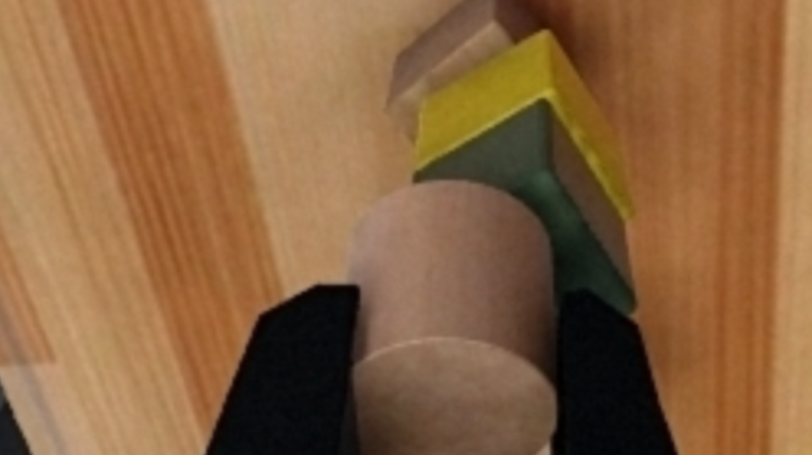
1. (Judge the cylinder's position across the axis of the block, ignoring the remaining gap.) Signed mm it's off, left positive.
10.3 mm

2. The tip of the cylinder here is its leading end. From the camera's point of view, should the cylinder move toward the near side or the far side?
Toward the far side.

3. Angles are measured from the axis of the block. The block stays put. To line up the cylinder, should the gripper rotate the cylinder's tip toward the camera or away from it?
Rotate the tip 13° away from the camera.

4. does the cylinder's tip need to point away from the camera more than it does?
yes
